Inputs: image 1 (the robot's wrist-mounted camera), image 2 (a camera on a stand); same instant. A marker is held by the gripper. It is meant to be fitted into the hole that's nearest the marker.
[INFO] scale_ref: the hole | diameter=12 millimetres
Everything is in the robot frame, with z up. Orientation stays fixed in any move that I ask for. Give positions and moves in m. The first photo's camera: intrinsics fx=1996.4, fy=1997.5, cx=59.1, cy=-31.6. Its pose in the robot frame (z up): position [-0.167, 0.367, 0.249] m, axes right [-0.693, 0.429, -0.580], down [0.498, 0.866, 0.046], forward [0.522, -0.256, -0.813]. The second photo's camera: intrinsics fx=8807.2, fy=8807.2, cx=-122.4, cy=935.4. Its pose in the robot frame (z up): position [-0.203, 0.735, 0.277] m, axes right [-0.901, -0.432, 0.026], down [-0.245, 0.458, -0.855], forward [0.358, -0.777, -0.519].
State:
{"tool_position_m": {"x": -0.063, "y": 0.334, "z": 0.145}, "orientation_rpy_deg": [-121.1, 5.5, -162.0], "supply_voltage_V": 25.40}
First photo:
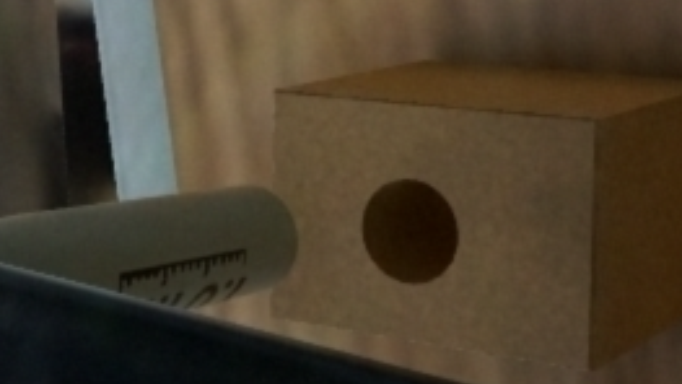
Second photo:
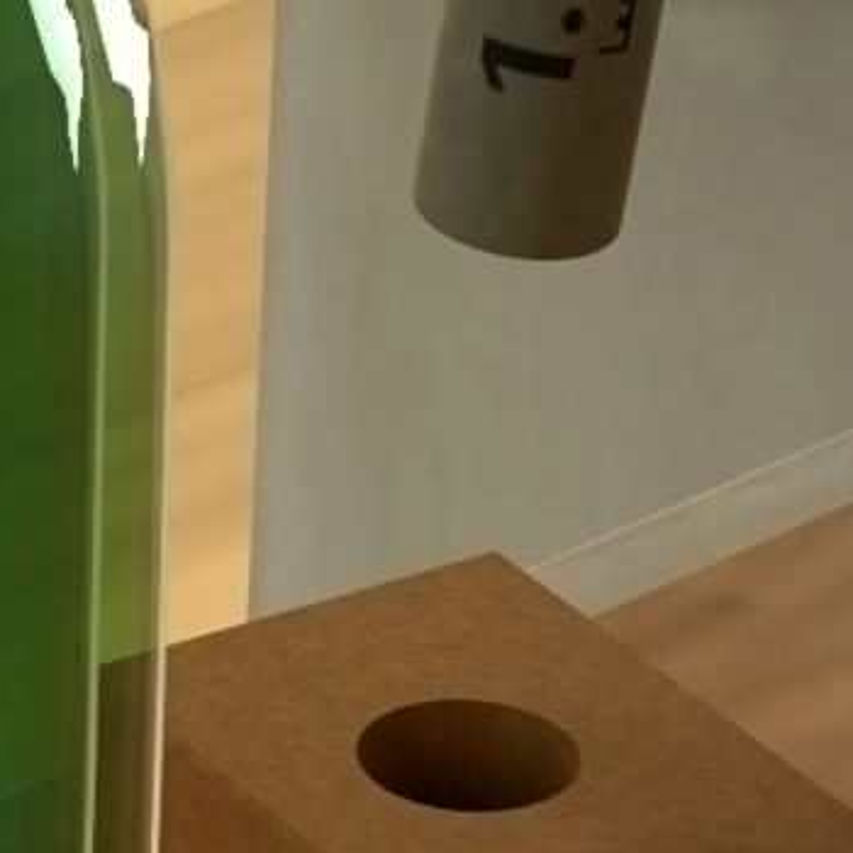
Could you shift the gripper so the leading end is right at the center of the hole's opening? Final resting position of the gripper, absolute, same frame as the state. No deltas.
{"x": -0.064, "y": 0.339, "z": 0.115}
